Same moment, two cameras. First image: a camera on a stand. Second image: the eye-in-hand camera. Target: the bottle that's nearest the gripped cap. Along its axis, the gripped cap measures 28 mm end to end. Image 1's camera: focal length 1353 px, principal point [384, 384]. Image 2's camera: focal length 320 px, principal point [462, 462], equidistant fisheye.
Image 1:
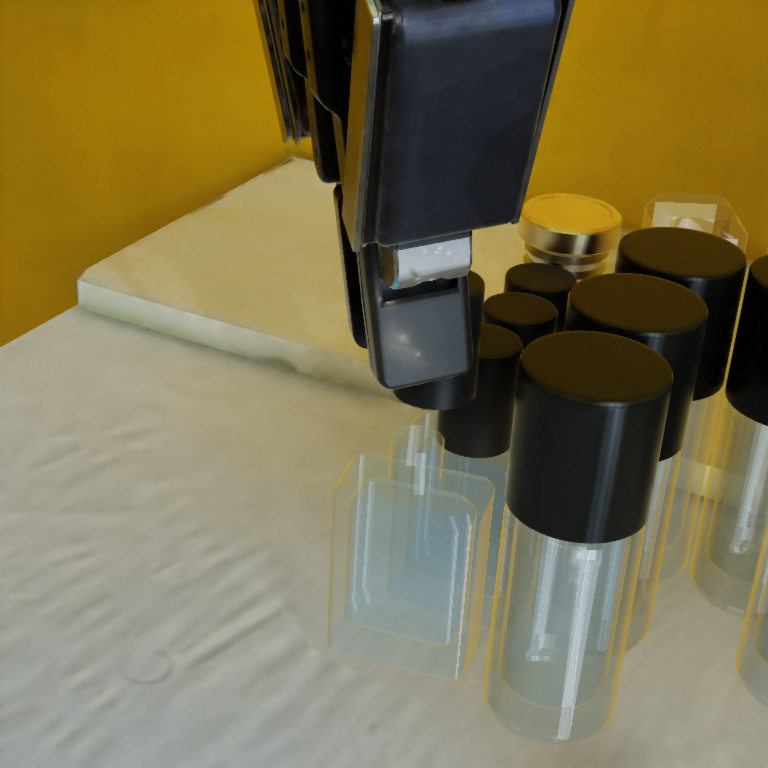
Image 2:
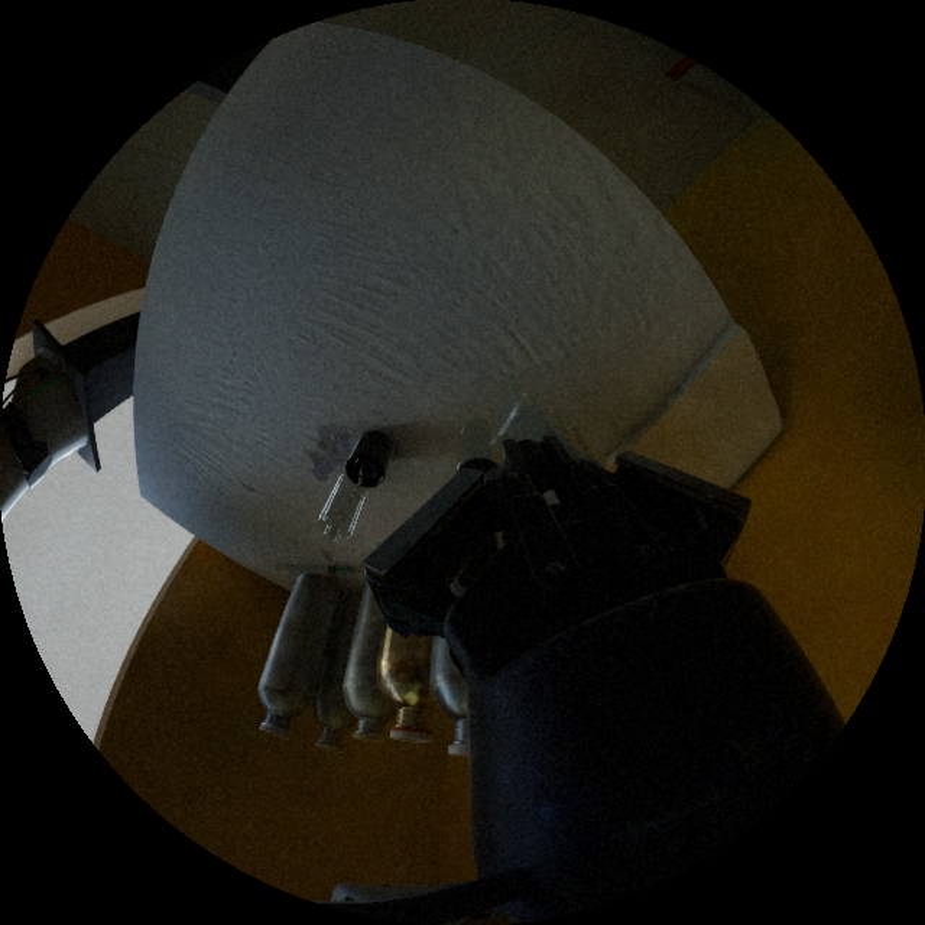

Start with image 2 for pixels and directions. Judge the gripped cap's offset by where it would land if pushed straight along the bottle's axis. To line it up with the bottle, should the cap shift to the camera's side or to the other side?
the camera's side
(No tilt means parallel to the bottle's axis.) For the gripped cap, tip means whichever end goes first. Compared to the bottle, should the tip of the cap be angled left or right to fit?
Right.
